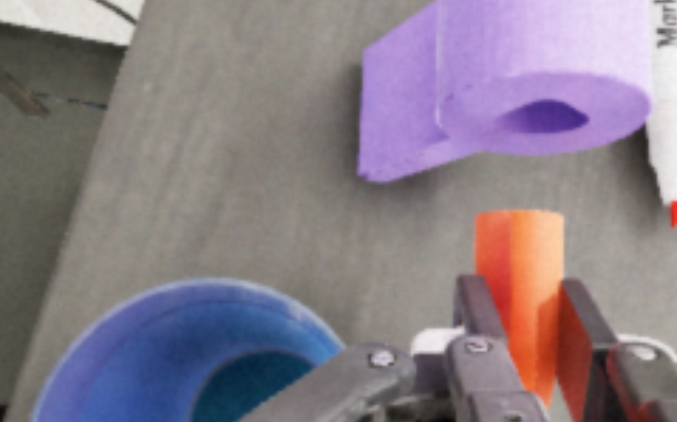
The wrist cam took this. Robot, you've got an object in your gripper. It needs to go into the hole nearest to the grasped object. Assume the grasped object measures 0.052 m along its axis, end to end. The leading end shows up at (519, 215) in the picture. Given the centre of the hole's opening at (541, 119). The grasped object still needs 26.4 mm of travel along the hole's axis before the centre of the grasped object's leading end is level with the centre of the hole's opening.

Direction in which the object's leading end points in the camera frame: [0.04, -0.99, 0.14]
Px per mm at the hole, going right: 3.8
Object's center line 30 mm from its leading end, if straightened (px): (519, 331)
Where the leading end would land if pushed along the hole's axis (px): (519, 120)
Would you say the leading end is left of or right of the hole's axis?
Left
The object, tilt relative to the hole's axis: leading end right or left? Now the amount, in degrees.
Right, 1°
